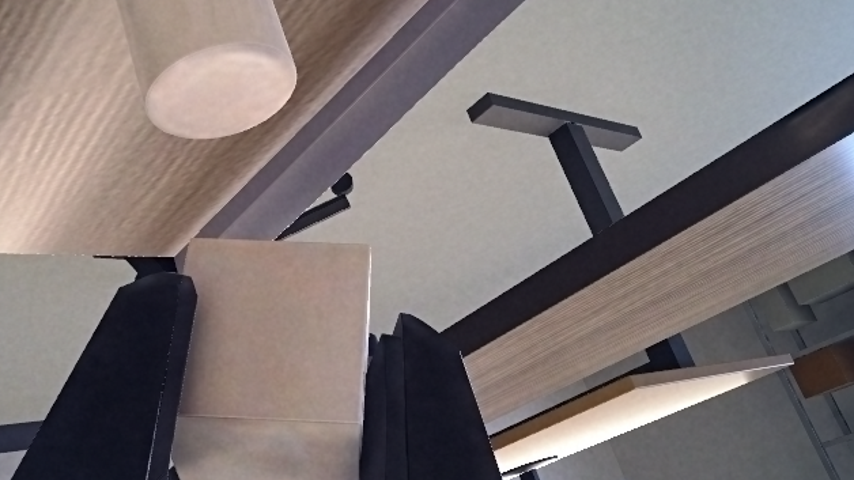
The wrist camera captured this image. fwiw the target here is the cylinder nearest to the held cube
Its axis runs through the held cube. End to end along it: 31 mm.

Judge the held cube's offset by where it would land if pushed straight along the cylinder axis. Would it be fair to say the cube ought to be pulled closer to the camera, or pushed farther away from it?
pushed

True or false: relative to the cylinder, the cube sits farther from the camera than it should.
False

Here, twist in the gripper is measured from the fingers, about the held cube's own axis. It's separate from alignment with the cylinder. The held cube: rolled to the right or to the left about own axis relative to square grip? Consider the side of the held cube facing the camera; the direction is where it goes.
left

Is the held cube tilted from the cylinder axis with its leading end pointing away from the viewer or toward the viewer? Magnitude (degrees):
away, 17 degrees

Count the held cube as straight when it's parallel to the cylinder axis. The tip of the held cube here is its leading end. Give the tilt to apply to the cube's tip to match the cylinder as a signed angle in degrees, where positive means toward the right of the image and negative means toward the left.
-20°

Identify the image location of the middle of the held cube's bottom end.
(285, 293)

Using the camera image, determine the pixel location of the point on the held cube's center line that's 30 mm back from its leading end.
(265, 456)

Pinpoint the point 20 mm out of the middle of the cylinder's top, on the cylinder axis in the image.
(250, 186)

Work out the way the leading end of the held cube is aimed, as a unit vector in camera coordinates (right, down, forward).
[0.07, -0.81, 0.58]

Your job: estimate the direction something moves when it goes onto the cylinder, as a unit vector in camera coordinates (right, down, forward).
[-0.30, -0.89, 0.34]

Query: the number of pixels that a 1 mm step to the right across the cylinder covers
5.3

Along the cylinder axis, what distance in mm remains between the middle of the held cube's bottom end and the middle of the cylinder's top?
43 mm

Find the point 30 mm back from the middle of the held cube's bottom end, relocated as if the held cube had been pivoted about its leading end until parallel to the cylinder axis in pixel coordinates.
(337, 462)

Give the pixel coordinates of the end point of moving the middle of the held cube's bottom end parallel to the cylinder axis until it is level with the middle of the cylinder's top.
(222, 89)

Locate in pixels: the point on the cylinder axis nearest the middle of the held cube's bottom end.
(285, 297)
